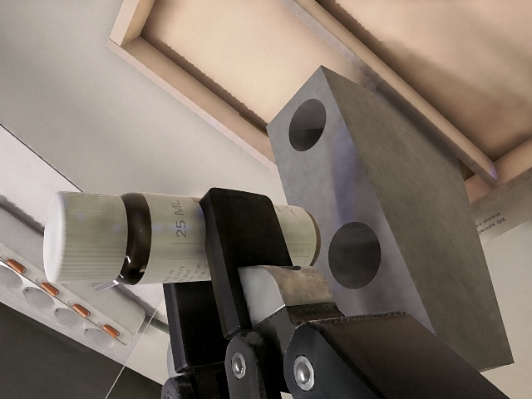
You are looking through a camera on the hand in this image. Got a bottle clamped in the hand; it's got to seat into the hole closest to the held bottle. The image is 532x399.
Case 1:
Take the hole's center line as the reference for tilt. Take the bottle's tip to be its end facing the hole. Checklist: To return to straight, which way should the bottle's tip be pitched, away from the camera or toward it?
The tip should be pitched 2° toward the camera.
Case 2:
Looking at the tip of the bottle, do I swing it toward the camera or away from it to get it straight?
Toward
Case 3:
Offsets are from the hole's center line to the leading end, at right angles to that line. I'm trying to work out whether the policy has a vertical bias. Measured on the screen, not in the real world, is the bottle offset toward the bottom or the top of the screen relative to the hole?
Top
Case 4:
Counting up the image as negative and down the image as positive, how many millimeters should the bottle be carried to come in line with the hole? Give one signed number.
+2.6 mm
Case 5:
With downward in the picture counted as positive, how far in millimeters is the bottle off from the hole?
-2.6 mm
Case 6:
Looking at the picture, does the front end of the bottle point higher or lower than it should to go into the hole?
higher
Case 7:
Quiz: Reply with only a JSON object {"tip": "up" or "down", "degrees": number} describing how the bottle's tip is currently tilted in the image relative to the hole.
{"tip": "up", "degrees": 5}
